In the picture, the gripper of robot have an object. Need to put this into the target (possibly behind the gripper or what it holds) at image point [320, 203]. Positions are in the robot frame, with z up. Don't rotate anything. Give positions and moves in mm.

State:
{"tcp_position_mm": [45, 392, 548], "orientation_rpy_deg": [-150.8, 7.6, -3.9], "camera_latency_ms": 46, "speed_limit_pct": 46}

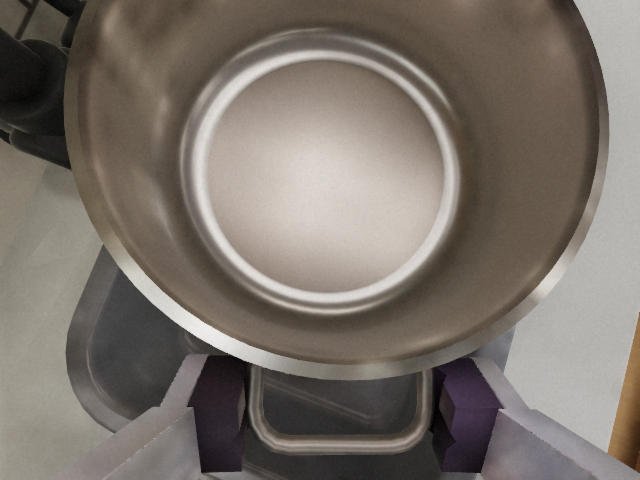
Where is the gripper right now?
[45, 392, 548]

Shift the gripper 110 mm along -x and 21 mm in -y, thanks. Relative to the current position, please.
[-110, -21, 0]

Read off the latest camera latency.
46 ms
